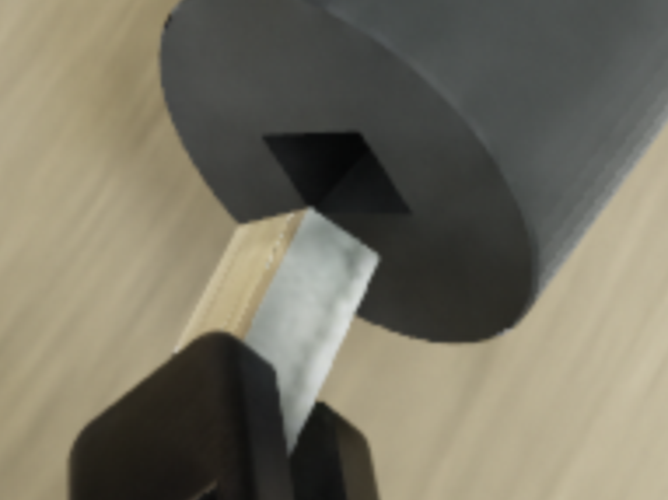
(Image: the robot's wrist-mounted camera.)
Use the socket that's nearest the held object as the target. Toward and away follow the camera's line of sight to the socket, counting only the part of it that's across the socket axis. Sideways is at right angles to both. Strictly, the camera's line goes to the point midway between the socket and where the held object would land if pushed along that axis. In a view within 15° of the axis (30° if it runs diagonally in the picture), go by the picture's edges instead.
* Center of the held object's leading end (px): (308, 238)
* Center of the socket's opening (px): (334, 173)
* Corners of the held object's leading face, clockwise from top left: (239, 223), (311, 202), (381, 253), (305, 270)
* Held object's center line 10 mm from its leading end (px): (269, 318)
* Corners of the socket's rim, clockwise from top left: (260, 134), (361, 130), (413, 214), (309, 212)
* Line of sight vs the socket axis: 60°
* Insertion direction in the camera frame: [0.58, -0.56, 0.59]
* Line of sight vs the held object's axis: 68°
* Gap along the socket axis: 8 mm
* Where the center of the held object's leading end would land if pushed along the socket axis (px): (352, 188)
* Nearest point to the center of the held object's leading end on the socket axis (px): (290, 222)

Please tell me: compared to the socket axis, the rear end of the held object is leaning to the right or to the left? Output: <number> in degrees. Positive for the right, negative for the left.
15

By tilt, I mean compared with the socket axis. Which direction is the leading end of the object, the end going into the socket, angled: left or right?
left

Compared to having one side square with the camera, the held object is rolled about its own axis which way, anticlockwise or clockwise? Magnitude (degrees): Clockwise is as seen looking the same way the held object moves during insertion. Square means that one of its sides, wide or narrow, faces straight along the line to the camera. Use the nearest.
Clockwise, 24°

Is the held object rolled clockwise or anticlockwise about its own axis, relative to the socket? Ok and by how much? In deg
Anticlockwise, 12°
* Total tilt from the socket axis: 16°
